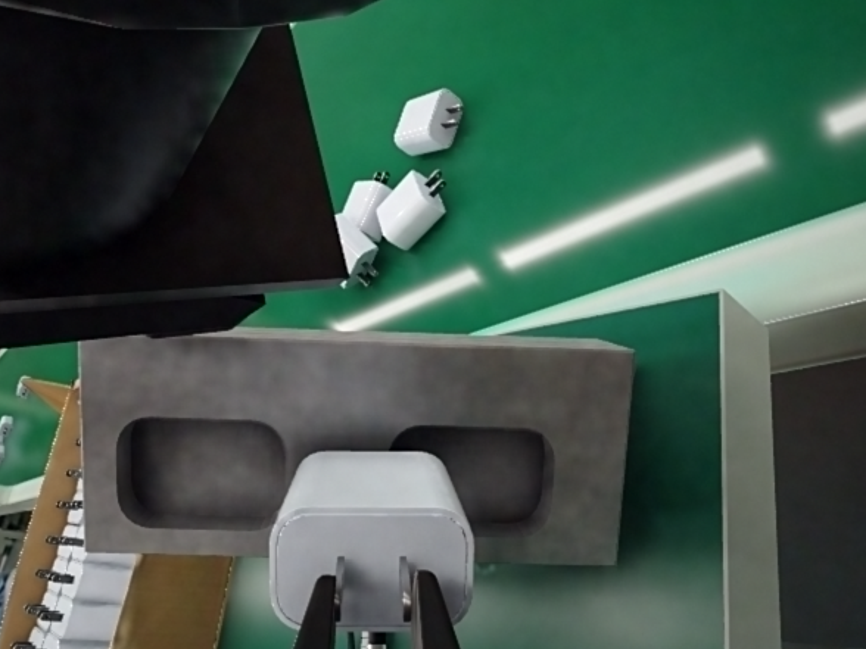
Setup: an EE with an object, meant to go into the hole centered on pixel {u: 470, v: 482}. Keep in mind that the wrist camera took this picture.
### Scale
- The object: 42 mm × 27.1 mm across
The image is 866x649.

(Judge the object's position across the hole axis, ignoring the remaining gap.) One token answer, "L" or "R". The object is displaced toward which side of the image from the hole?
L
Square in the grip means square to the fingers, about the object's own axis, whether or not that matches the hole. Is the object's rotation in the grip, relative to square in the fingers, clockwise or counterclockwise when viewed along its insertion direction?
Counterclockwise
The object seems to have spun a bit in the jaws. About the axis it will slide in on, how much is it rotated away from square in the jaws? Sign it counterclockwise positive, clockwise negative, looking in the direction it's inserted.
2°
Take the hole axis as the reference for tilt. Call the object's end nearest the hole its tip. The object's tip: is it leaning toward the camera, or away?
away
